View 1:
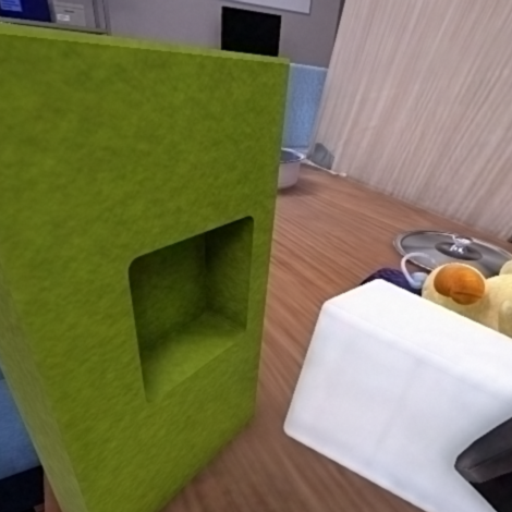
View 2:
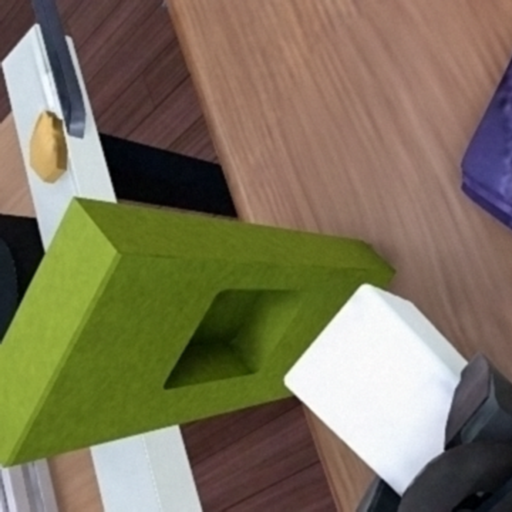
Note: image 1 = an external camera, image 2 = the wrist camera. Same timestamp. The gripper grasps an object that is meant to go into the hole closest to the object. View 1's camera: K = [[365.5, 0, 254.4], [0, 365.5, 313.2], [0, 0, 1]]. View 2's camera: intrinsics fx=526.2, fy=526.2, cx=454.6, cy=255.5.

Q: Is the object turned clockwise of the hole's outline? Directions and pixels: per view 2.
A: Yes.

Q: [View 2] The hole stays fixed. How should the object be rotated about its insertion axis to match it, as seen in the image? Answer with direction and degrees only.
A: counterclockwise 13 degrees

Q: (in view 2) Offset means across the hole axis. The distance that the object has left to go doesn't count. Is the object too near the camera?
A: Yes

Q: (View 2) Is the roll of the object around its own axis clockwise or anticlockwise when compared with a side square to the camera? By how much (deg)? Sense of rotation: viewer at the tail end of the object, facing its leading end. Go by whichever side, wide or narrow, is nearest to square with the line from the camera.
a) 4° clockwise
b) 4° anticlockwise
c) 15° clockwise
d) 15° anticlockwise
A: d

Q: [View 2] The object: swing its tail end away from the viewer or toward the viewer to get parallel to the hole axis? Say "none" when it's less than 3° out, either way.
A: none

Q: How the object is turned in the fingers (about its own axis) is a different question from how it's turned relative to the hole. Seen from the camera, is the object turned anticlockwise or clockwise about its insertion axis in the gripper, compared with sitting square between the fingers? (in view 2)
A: Clockwise
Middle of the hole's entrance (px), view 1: (202, 307)
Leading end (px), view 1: (331, 348)
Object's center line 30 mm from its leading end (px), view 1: (459, 412)
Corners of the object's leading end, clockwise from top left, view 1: (321, 298), (376, 275), (337, 380), (278, 433)
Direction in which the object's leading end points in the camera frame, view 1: [-0.79, -0.40, 0.47]
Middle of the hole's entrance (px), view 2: (241, 336)
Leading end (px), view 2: (350, 335)
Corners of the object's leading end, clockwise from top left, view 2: (362, 279), (409, 300), (341, 381), (277, 380)
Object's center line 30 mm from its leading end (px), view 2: (422, 409)
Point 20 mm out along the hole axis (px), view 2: (281, 382)
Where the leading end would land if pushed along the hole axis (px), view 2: (299, 283)
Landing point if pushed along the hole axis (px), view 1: (252, 311)
